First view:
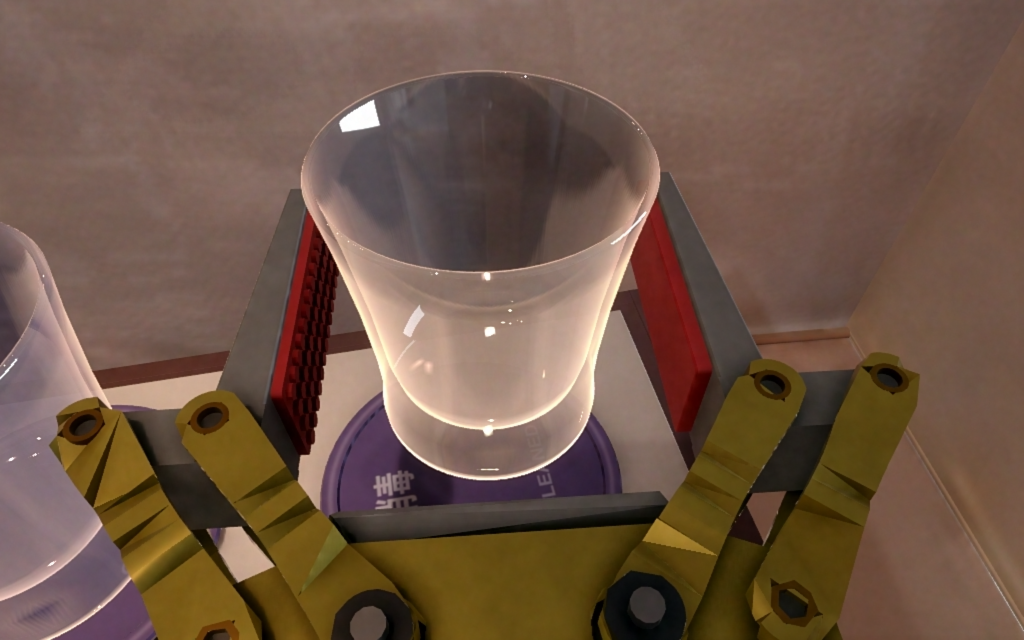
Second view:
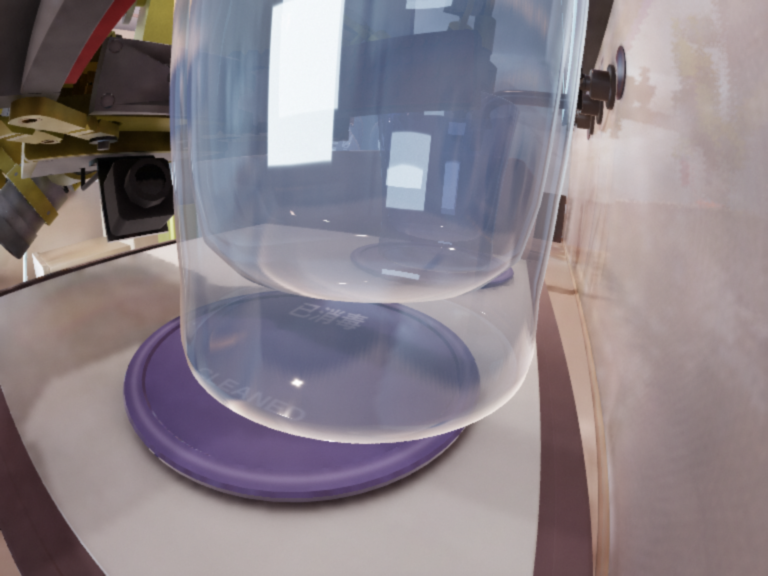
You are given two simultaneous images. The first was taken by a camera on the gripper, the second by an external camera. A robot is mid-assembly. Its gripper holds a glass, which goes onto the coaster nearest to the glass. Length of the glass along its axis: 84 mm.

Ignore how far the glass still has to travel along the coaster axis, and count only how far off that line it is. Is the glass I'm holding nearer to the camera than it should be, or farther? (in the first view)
It's farther than it should be.

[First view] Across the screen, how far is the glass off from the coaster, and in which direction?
6.0 mm to the right

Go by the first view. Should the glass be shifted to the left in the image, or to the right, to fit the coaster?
It should be shifted to the left.
